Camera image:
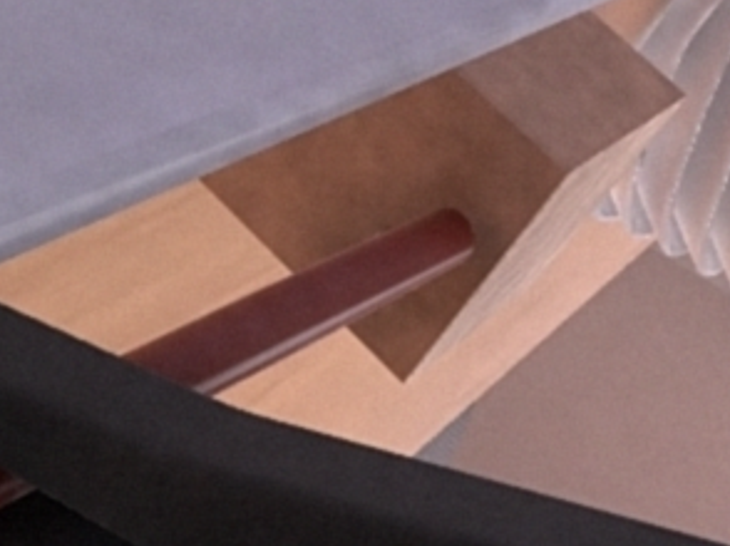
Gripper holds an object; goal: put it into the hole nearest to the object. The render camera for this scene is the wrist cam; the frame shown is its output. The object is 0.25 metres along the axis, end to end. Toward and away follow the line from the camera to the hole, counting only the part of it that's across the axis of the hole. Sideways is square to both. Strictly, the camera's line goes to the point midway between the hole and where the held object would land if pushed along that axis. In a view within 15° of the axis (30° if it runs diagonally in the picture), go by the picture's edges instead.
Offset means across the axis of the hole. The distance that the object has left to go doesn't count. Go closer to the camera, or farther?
Farther.

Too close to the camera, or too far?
Too close.
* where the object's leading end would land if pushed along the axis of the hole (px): [458, 229]
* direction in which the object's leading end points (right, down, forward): [0.46, -0.08, 0.89]
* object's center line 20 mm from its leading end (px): [352, 283]

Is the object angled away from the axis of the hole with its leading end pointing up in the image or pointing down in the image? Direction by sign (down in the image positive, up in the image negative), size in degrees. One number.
+3.3

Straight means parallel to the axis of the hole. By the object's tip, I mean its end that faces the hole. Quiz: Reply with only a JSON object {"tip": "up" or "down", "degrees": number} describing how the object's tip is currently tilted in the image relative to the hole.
{"tip": "down", "degrees": 3.3}
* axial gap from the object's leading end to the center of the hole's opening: 2.4 mm
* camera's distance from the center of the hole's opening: 19.1 cm
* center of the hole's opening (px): [398, 258]
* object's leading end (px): [448, 235]
